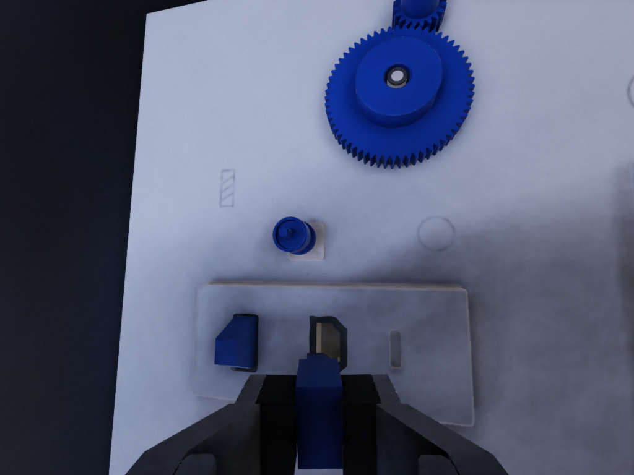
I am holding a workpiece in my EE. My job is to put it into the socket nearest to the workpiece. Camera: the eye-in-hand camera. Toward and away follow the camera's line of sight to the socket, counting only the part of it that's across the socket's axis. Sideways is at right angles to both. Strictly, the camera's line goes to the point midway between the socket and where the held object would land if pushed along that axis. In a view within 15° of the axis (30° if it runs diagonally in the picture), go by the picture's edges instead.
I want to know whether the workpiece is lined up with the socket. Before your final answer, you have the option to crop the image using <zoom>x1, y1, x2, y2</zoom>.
<zoom>200, 270, 390, 460</zoom>
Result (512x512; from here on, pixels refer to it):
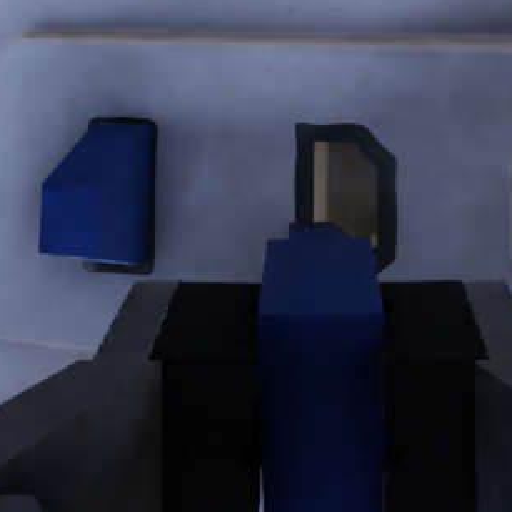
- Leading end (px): [321, 285]
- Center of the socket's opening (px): [344, 204]
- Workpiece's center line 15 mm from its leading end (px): [321, 351]
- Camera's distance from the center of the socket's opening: 12.1 cm
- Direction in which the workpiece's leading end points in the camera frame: [0.01, 0.01, 1.00]
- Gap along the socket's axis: 16.0 mm
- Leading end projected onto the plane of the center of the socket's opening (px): [342, 244]
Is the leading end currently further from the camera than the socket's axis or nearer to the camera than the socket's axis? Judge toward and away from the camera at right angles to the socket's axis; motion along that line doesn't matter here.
Further
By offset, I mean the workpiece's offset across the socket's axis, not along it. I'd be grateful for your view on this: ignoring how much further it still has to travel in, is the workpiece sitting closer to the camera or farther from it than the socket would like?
farther
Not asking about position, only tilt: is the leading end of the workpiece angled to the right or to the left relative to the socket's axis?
Left
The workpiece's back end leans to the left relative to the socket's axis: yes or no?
No
